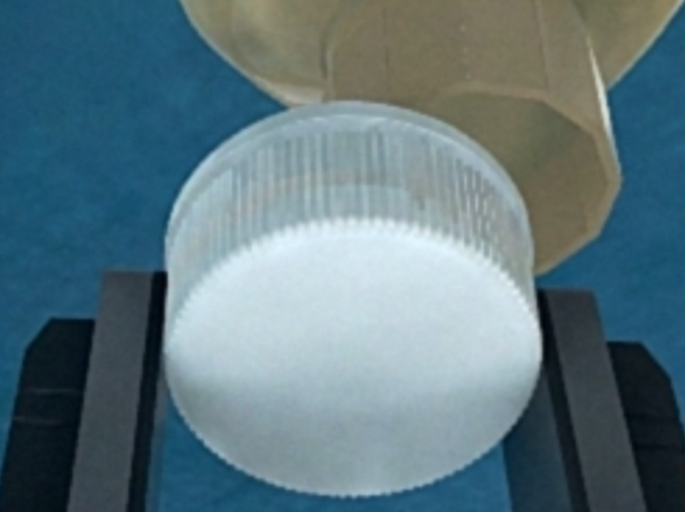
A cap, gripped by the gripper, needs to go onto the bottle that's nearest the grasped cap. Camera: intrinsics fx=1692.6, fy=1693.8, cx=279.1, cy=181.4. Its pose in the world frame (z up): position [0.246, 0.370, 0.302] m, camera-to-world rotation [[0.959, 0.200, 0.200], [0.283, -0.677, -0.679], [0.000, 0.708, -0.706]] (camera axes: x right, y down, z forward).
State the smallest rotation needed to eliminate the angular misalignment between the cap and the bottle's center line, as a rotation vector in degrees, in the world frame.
[8, 3, 0]
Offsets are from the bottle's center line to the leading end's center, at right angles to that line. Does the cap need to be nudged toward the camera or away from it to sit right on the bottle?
Away from it
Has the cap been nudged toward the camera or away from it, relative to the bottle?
Toward it
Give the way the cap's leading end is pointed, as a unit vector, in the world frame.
[0.05, -0.14, -0.99]
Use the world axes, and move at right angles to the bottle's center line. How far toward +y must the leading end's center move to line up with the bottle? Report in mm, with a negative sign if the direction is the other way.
3.0
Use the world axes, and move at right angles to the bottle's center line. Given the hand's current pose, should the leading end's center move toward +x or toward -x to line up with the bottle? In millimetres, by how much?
13.5 mm +x
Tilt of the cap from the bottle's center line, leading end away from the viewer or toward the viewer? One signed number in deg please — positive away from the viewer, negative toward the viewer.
8.6
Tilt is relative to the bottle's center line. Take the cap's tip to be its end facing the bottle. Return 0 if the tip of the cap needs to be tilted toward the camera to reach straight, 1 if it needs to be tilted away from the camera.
0
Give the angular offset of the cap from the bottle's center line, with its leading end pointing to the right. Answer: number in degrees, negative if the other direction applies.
-0.6
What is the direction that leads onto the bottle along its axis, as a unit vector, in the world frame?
[0.00, 0.00, -1.00]
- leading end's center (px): (347, 251)
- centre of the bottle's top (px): (471, 192)
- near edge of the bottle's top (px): (467, 82)
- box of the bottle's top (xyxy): [324, 82, 620, 289]
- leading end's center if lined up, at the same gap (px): (478, 257)
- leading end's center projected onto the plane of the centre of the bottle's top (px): (344, 186)
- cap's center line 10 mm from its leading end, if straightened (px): (350, 324)
